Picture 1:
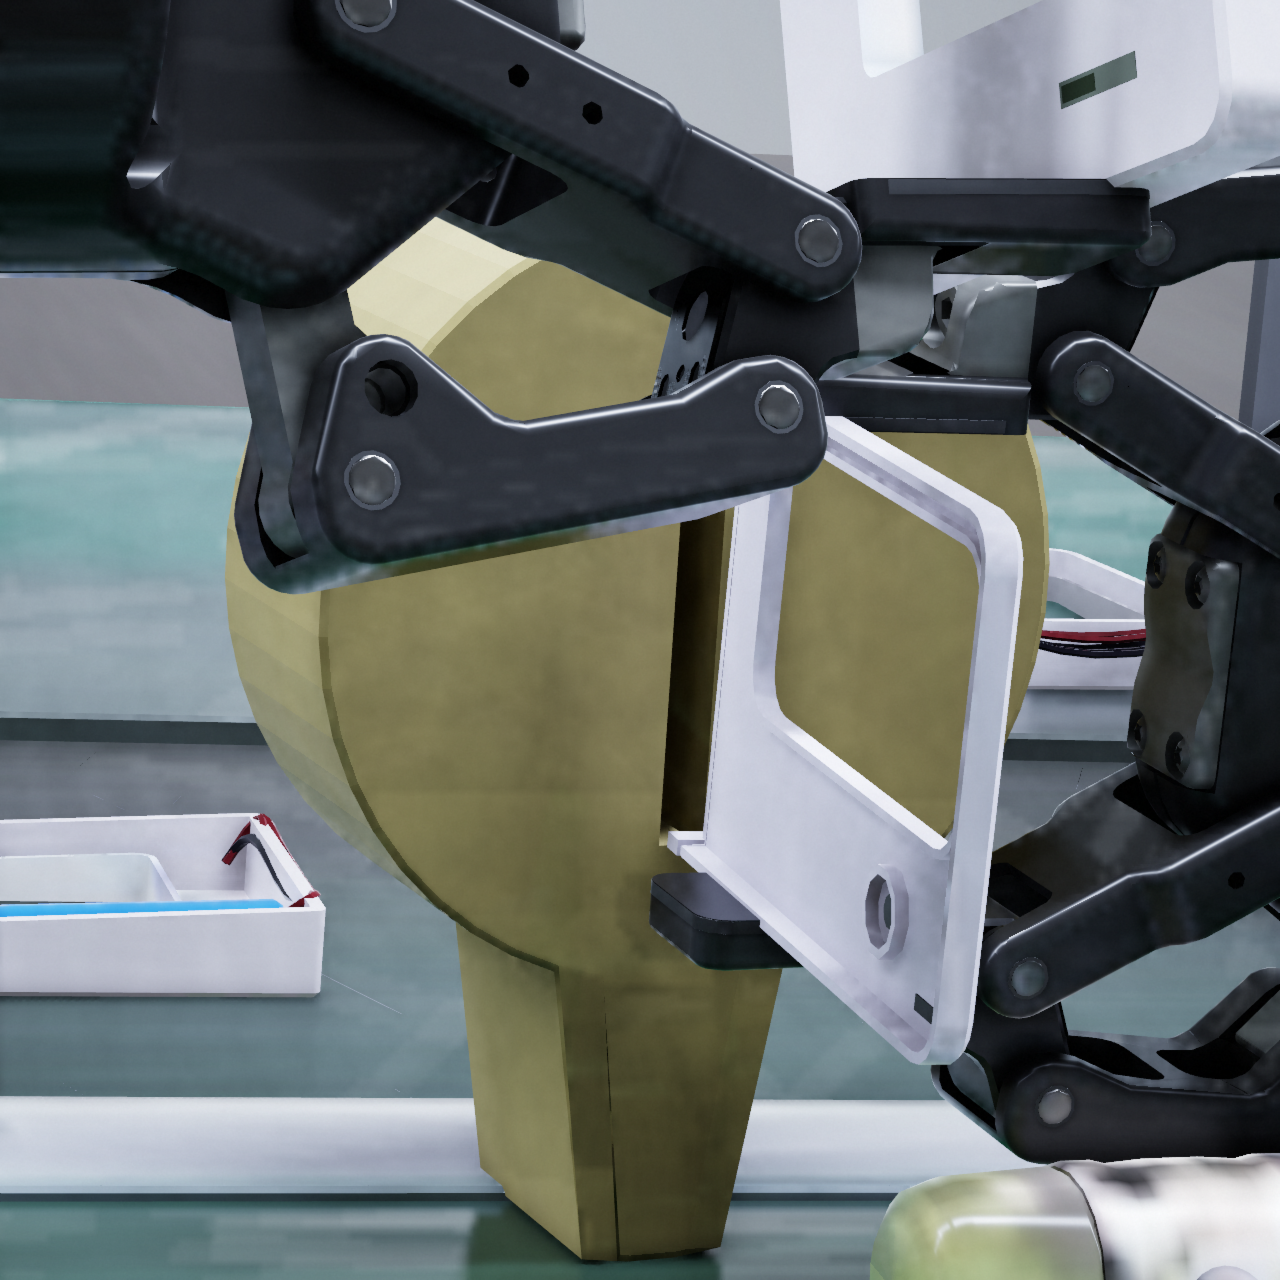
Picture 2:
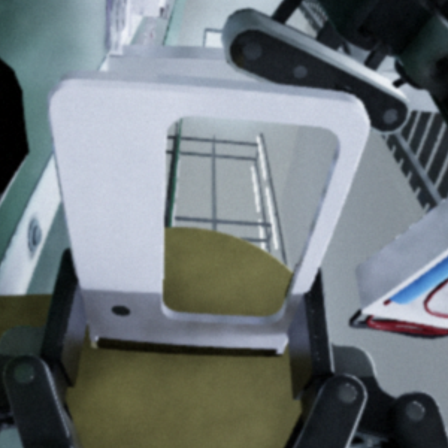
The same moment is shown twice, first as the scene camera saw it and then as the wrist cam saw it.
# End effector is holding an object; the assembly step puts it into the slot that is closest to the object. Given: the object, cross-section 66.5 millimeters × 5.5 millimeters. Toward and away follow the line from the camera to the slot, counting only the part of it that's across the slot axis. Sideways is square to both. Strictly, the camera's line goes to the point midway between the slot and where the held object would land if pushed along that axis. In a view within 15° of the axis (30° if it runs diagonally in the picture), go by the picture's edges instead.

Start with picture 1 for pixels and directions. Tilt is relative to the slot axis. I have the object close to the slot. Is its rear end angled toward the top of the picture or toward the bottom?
Bottom
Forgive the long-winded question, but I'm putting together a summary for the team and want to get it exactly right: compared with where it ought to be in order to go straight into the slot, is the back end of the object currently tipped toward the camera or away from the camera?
Toward
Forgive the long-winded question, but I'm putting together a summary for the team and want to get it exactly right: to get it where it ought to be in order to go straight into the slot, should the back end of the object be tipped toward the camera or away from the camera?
Away
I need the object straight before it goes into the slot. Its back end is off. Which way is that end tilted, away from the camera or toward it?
Toward the camera.
